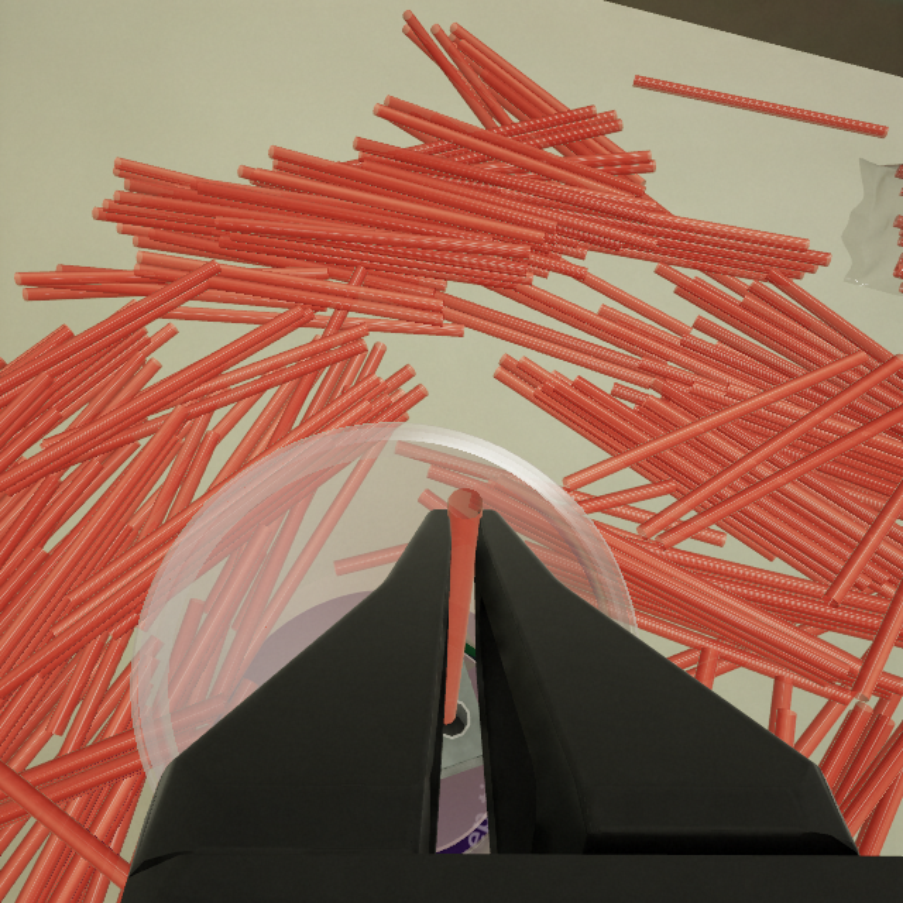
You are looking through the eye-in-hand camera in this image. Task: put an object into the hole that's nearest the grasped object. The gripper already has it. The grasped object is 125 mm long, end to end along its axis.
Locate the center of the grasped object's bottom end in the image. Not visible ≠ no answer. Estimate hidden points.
(446, 714)
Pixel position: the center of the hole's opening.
(451, 718)
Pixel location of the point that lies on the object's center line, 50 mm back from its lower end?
(451, 658)
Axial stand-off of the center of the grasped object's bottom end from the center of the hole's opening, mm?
Unclear from nearly end-on: probably 0 to 21 mm. A look from the side would settle it.
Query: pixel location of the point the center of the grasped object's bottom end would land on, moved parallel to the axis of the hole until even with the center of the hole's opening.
(445, 719)
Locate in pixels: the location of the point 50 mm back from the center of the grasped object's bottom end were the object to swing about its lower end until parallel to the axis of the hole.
(449, 676)
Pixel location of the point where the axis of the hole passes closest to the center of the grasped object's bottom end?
(452, 713)
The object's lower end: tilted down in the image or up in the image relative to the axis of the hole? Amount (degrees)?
Down, 5°
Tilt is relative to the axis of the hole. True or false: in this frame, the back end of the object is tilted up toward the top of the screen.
True
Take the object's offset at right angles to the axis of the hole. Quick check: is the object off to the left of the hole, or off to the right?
It's off to the left.
